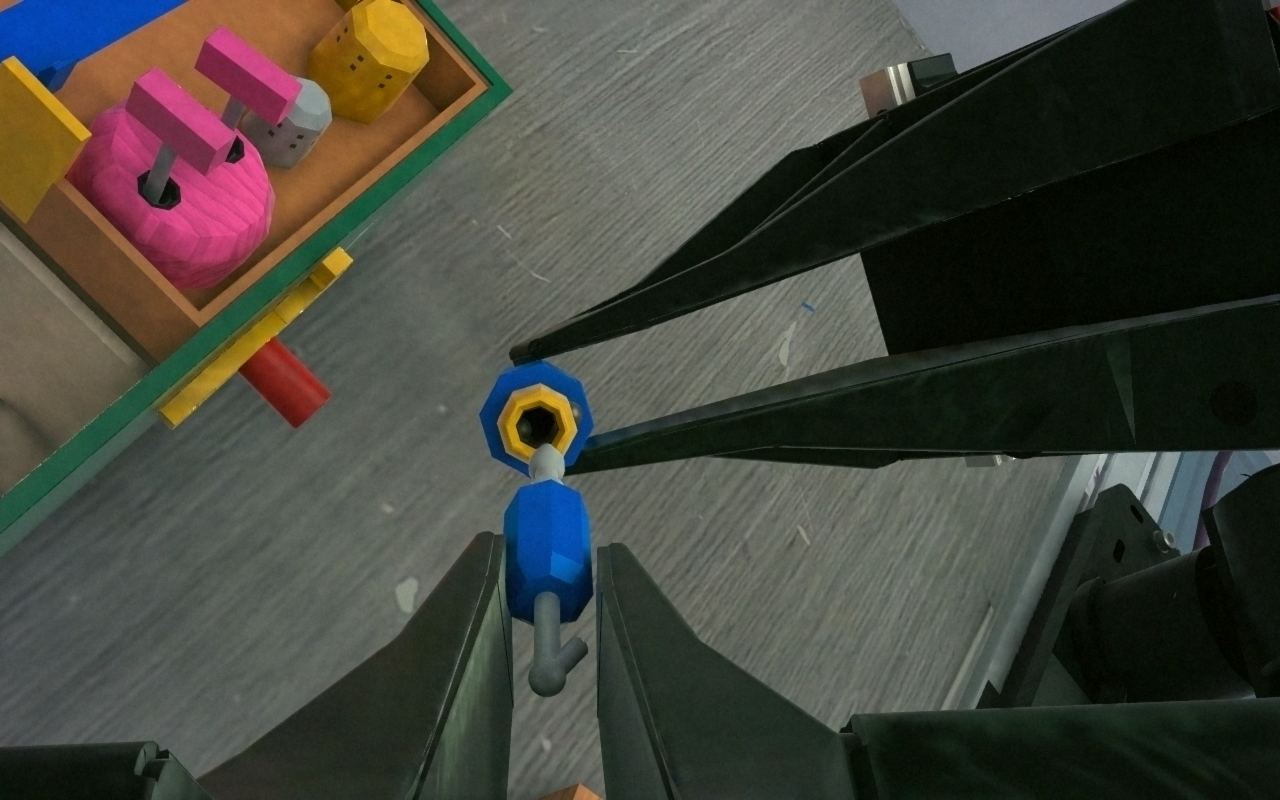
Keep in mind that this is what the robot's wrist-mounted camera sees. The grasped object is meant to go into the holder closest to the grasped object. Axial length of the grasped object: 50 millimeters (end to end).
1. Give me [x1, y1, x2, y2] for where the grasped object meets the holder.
[410, 400, 630, 620]
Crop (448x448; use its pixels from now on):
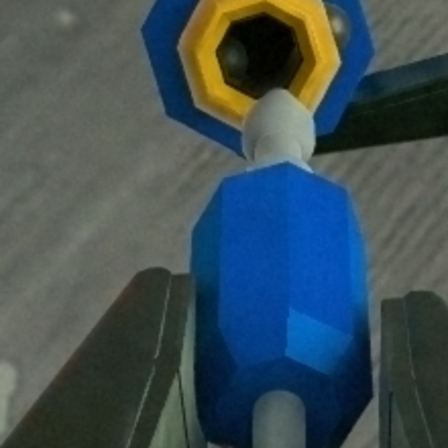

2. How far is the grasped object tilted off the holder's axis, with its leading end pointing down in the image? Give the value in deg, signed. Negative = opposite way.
-20

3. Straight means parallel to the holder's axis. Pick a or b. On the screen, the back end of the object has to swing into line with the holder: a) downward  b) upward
b
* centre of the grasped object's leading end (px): [278, 99]
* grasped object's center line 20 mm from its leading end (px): [278, 261]
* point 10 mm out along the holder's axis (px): [257, 70]
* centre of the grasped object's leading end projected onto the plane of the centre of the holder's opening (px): [280, 56]
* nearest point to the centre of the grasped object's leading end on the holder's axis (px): [253, 99]
